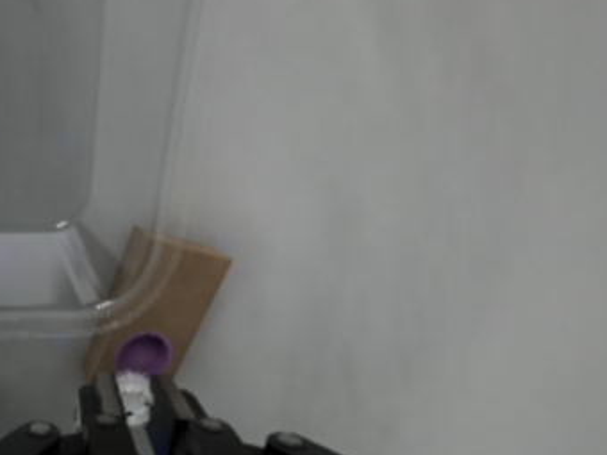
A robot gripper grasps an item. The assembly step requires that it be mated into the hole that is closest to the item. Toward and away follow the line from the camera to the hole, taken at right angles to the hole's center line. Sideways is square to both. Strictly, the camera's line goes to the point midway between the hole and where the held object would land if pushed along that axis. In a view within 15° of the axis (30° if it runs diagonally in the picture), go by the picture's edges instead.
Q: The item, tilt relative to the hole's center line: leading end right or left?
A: Right
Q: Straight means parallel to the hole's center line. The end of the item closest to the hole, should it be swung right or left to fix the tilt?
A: It should be swung left.
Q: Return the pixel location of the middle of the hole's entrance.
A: [142, 358]
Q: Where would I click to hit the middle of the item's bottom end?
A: [130, 389]
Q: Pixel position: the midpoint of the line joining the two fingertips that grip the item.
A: [129, 398]
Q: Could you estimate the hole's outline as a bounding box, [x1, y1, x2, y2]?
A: [116, 334, 168, 380]
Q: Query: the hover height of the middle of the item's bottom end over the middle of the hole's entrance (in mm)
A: 15.6 mm
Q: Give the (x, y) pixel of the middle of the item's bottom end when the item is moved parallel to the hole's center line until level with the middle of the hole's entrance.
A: [120, 369]
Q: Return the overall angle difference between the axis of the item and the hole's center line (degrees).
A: 12.7°
